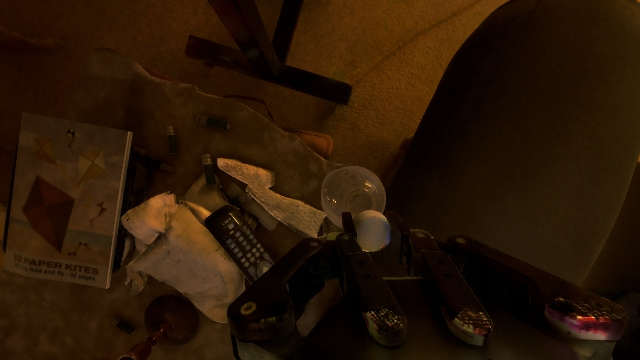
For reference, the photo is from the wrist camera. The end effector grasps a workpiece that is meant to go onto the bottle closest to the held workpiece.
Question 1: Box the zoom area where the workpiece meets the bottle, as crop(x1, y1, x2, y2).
crop(290, 160, 420, 290)
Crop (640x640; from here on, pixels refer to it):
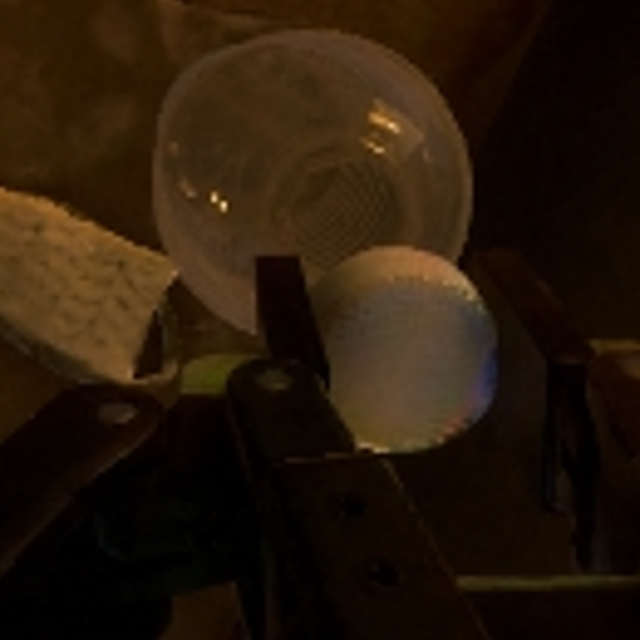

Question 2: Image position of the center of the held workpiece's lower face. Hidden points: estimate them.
(390, 334)

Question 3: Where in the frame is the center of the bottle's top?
(351, 222)

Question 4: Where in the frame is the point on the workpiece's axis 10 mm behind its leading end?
(403, 367)

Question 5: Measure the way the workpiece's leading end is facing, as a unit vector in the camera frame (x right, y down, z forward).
[0.02, -0.26, 0.97]

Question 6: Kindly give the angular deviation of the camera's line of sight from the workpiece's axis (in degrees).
29°

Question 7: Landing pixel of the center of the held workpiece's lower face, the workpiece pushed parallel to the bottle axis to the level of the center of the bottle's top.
(372, 313)

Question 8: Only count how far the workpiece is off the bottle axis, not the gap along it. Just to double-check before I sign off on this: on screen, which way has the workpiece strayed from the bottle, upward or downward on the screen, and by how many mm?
Downward, 15.1 mm

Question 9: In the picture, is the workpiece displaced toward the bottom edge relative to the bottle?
Yes

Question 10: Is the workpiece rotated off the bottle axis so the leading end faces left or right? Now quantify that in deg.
right, 1°

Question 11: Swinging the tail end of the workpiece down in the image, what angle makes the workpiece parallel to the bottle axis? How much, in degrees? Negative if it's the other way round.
-13
